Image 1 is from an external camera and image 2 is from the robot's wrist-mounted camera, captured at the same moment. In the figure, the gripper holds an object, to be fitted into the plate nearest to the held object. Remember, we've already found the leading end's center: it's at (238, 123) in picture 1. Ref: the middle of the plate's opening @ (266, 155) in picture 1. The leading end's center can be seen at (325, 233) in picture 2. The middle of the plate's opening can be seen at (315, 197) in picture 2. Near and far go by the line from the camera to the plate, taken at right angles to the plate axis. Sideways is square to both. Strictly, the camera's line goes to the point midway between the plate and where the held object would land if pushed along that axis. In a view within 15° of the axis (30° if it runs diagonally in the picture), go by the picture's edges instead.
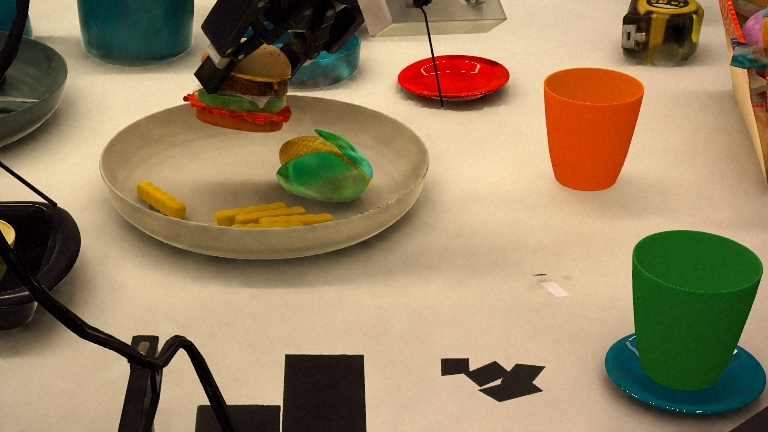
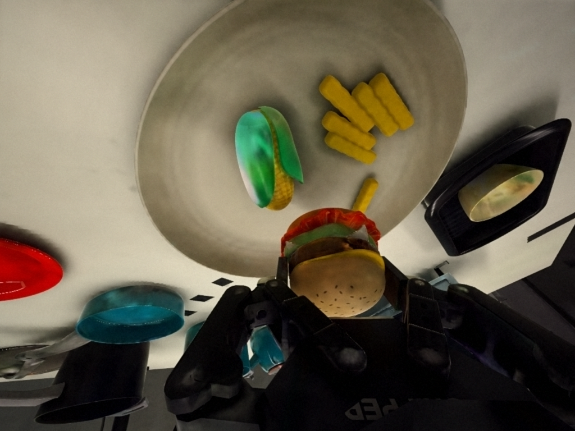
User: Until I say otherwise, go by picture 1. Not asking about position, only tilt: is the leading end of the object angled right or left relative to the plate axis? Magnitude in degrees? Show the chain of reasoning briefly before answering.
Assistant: Leading end at (238, 123)
50 mm back along its center line: (246, 58)
If it were straight, that would be at (237, 61)
The difference has a component of 9.3 px right
At about 1.34 px/mm, that's 9.3 / 1.34 = 6.9 mm
Its back end leans asin(6.9 / 50) = 8° that way, so its leading end points left
Answer: 8° left
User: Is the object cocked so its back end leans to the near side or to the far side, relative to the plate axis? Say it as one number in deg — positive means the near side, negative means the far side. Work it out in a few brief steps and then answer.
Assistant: If it were straight, the object would be seen about 67° from end-on
It's seen about 79° from end-on
Its back end leans 79 - 67 = 12° to the far side, so its leading end points to the near side
Answer: -12
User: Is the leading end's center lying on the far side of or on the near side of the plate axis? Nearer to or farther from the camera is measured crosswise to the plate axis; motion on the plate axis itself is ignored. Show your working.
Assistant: Picture 1: leading end at (238, 123), plate at (266, 155)
Picture 2: leading end at (325, 233), plate at (315, 197)
Let g be the gap along the axis, d the offset away from picture 1's camera, and s the offset to the right in picture 1
s ≈ -19.9 mm
In picture 1 it looks 24.5 mm out along the axis: 0.91 g + 0.41 d = 24.5
In picture 2 it looks -6.5 mm across the axis (right is positive): -0.94 d - 0.33 s = -6.5
Solving: g = 20.7 mm, d = 13.9 mm
Answer: Far side
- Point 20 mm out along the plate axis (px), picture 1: (265, 130)
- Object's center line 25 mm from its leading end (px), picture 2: (330, 259)
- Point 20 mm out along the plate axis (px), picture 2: (324, 214)
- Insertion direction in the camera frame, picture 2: [-0.25, -0.69, 0.68]
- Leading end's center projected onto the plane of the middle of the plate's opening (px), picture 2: (317, 216)
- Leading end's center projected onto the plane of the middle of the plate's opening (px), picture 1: (239, 148)
